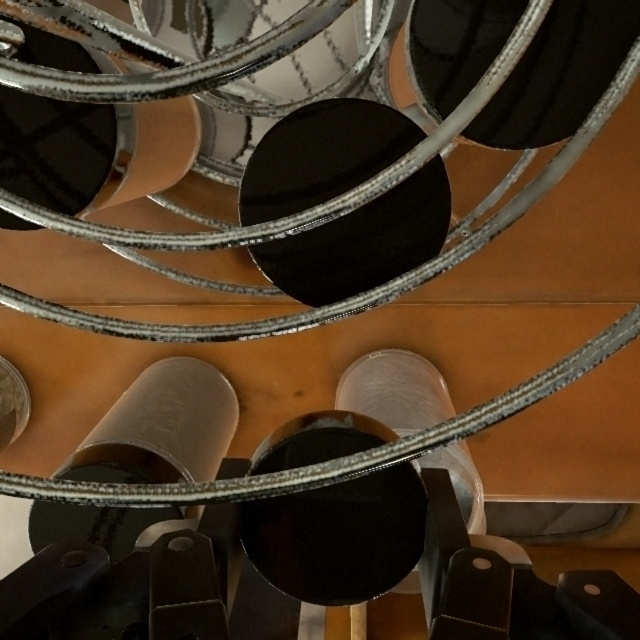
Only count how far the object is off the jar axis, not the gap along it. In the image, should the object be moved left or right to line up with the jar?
Right
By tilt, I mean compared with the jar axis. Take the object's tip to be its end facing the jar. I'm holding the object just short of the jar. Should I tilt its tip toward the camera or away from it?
Toward the camera.
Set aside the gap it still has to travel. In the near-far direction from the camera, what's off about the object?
It's too near the camera.
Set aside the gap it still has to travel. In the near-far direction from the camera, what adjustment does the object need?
Move it farther from the camera.
